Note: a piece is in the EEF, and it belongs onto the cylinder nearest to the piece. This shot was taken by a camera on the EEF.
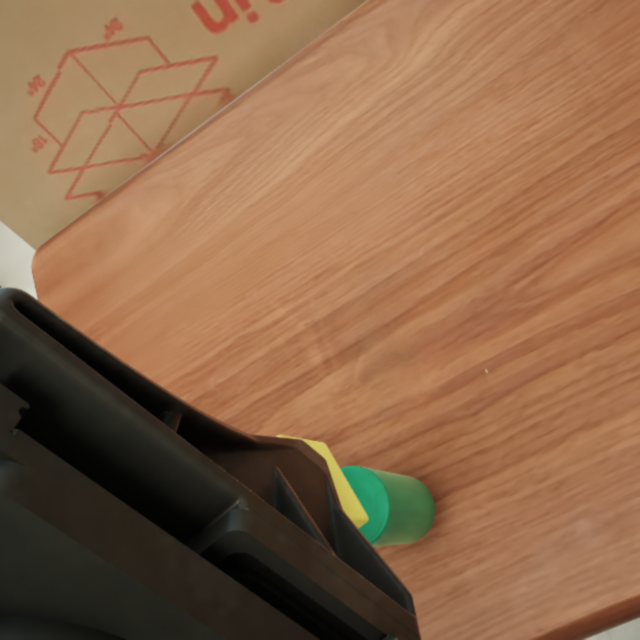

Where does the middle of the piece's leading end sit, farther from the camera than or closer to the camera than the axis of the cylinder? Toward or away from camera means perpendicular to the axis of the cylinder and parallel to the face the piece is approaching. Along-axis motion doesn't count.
Farther
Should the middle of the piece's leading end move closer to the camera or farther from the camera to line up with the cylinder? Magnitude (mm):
Closer, 3.0 mm
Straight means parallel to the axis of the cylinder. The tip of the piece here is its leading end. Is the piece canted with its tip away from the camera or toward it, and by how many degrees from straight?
Tip toward the camera, 5°
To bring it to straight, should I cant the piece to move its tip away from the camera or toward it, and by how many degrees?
Tip away from the camera, 5°
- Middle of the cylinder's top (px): [351, 506]
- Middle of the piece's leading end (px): [316, 504]
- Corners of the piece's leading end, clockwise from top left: [267, 490], [325, 441], [371, 519], [307, 569]
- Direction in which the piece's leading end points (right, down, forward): [0.51, 0.24, 0.83]
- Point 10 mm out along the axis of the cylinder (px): [339, 506]
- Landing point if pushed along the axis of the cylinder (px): [343, 505]
